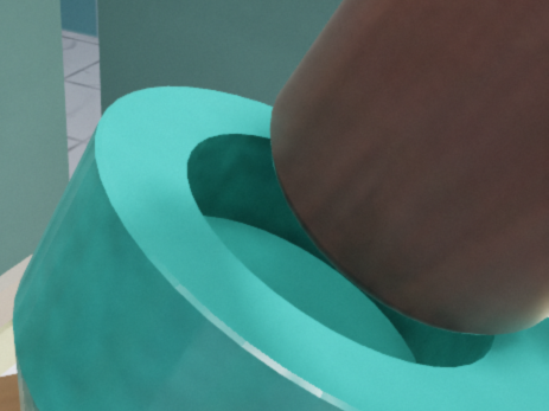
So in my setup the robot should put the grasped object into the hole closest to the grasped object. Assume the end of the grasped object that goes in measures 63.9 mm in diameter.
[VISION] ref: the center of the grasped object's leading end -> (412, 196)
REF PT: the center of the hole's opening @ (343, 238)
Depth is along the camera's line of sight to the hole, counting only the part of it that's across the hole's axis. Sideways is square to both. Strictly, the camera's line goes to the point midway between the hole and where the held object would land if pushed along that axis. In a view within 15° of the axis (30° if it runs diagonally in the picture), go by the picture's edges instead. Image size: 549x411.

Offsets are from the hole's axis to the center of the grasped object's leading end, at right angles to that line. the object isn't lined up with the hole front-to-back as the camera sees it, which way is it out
back, away from the camera
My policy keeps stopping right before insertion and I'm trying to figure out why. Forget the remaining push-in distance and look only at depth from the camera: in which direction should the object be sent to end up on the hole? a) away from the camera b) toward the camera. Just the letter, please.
b
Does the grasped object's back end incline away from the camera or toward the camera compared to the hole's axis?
toward
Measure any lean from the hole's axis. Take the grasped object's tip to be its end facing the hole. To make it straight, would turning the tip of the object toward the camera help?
Yes
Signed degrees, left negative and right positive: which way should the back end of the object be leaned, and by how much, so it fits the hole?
-6°
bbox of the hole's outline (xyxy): [187, 134, 494, 367]
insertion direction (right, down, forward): [-0.44, 0.76, 0.48]
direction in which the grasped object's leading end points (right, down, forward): [-0.39, 0.59, 0.71]
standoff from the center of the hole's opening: 10.3 mm
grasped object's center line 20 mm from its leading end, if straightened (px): (475, 109)
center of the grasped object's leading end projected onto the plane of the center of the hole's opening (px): (383, 237)
